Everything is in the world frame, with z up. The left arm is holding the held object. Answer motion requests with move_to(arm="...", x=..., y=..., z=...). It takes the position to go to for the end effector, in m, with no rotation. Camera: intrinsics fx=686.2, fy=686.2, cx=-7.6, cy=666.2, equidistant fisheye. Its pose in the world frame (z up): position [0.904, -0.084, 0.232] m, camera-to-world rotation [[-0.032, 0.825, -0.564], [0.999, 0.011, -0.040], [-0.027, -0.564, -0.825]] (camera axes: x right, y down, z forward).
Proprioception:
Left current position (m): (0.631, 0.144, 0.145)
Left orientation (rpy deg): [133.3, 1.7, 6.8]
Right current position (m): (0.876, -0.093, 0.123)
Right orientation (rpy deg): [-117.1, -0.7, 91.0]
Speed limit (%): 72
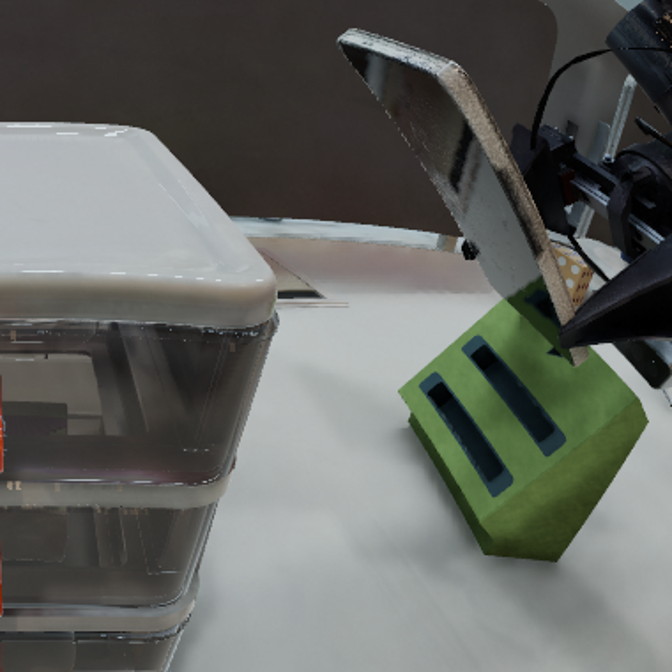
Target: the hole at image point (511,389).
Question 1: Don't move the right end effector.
move_to(arm="right", x=0.876, y=-0.093, z=0.123)

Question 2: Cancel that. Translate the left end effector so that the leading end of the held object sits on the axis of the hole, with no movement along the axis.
move_to(arm="left", x=0.634, y=0.125, z=0.115)
